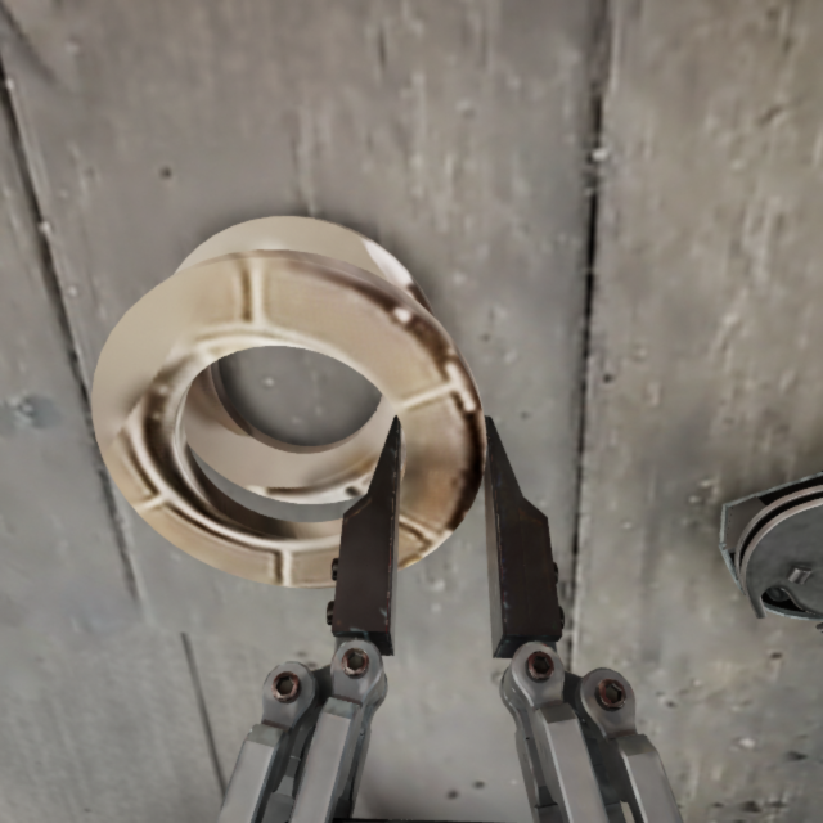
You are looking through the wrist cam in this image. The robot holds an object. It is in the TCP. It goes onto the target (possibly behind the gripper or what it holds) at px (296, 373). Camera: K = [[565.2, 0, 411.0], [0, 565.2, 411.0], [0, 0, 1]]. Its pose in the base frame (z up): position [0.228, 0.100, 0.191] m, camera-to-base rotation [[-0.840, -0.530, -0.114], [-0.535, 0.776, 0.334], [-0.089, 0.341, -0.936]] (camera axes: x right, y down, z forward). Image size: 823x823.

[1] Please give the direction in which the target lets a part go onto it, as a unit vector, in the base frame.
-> [0.00, 0.00, -1.00]
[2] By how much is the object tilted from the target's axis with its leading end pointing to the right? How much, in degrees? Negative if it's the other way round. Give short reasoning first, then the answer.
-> Leading end at x=296, y=438
10 mm back along its center line: x=288, y=459
If it were straight, that would be at x=285, y=452
The difference has a component of 2.2 px to the right
At about 3.77 px/mm, that's 2.2 / 3.77 = 0.6 mm
Its rear end leans asin(0.6 / 10) = 3° that way, so its leading end points to the left
=> -3
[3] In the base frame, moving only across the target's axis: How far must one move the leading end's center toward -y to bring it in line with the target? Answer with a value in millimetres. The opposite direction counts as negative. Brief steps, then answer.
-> Move to the right ≈ -12.3 mm, along [-0.84, -0.54, 0.00]
Move toward the bottom of the picture ≈ -5.4 mm, along [-0.54, 0.84, 0.00]
y: -12.3 × -0.54 + -5.4 × 0.84 = 2.1 mm
=> -2.1
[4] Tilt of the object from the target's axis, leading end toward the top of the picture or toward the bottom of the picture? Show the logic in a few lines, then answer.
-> Leading end at x=296, y=438
10 mm back along its center line: x=288, y=459
If it were straight, that would be at x=285, y=452
The difference has a component of 6.5 px toward the bottom of the picture
At about 3.52 px/mm, that's 6.5 / 3.52 = 1.8 mm
Its rear end leans asin(1.8 / 10) = 10° that way, so its leading end points toward the top of the picture
=> up
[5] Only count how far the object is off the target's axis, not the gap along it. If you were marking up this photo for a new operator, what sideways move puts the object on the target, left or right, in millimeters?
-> Left, 12.3 mm
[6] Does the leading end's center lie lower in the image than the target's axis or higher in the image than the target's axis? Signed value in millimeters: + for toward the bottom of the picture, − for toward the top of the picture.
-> 5.4
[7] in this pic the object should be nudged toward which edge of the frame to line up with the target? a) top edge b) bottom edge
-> a
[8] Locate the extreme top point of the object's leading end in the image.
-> x=271, y=249
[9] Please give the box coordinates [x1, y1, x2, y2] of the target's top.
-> [153, 215, 444, 503]
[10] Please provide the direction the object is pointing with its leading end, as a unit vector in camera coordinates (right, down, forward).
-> [0.03, -0.51, 0.86]
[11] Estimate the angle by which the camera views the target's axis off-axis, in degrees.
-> 23
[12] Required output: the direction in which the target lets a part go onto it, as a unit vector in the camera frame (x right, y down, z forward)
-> [0.09, -0.34, 0.94]
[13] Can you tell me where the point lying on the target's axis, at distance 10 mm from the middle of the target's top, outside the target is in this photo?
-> x=287, y=381
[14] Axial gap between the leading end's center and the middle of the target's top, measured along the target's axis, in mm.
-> 44.5 mm
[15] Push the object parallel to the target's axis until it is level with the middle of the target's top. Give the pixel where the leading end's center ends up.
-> x=331, y=389
